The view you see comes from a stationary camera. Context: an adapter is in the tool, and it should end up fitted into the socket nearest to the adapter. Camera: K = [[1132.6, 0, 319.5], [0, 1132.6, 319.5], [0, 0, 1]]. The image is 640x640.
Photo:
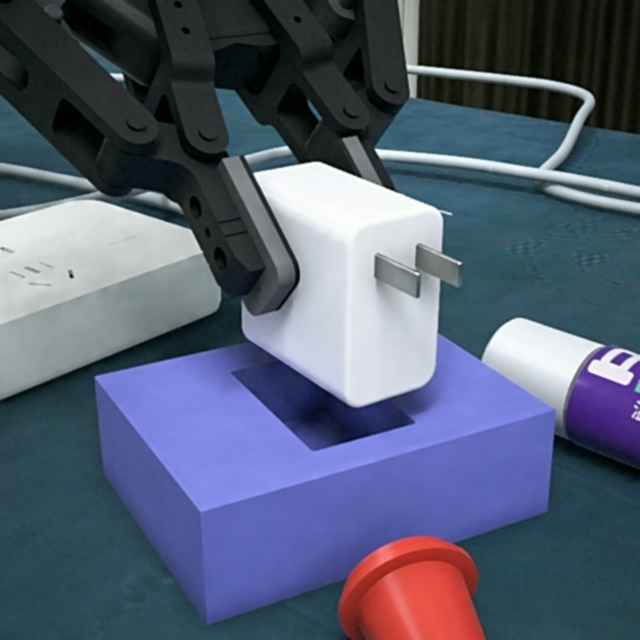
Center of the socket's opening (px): [318, 396]
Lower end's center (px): [335, 363]
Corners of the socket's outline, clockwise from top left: [229, 371], [324, 349], [417, 423], [312, 451]
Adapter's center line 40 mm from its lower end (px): [337, 224]
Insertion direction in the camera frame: [0.01, 0.92, 0.40]
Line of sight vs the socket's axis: 63°
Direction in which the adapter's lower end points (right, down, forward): [-0.01, 0.92, 0.40]
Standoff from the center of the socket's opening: 11.0 mm
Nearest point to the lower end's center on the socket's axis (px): [318, 360]

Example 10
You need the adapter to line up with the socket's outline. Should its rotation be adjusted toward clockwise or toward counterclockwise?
It should be adjusted toward clockwise.

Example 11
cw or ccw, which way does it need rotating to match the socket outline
cw

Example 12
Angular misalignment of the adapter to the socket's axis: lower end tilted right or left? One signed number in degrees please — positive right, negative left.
-1

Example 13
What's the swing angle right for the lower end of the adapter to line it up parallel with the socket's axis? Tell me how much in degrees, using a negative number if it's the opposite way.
+1

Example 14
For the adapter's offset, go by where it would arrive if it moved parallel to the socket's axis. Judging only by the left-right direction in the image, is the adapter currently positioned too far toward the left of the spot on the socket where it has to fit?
No

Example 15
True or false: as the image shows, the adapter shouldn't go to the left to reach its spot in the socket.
False

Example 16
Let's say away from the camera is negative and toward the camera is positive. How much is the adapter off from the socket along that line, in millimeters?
+1.6 mm

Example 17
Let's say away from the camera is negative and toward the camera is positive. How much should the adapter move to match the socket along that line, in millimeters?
-1.6 mm

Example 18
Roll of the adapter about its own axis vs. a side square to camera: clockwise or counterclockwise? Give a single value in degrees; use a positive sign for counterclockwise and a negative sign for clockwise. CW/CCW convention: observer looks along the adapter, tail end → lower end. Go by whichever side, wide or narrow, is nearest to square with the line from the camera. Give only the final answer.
+36
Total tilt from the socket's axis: 1°
